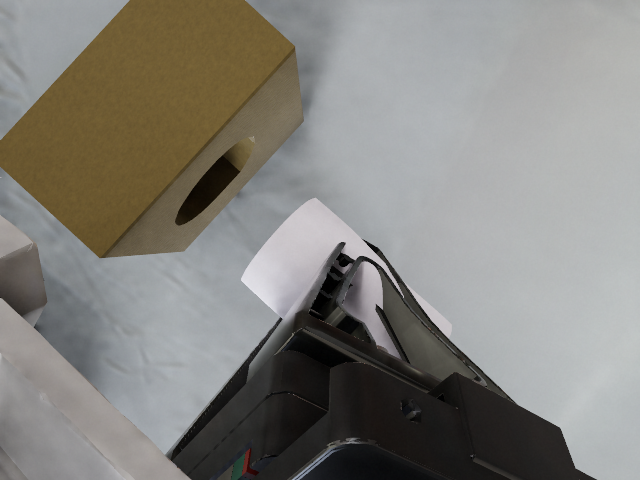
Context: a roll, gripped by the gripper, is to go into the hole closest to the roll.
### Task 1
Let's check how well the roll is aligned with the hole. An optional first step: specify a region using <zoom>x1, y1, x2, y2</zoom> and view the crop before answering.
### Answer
<zoom>120, 90, 460, 430</zoom>
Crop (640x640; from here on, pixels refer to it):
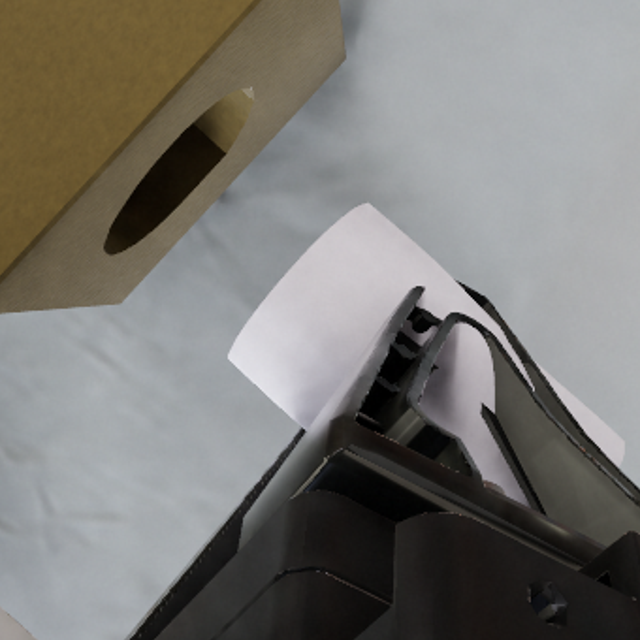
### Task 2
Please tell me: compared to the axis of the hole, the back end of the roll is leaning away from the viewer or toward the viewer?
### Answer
Toward
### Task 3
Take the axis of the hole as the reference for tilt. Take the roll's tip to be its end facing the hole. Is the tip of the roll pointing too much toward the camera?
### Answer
No
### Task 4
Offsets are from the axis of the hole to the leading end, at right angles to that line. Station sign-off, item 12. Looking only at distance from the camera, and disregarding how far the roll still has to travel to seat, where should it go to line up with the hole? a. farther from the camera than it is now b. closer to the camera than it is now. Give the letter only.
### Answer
a
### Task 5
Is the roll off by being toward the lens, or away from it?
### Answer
Toward the lens, 3 mm.
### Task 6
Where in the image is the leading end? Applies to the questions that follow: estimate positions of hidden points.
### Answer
(299, 282)
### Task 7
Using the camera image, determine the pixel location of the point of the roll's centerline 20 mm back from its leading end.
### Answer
(387, 363)
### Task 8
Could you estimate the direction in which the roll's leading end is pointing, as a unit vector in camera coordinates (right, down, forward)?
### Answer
[-0.74, -0.67, 0.08]
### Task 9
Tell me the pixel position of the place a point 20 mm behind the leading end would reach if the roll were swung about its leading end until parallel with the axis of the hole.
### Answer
(387, 363)
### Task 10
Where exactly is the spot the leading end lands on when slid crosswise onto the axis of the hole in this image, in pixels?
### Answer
(300, 283)
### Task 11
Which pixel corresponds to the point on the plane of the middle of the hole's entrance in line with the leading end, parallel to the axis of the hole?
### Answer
(177, 170)
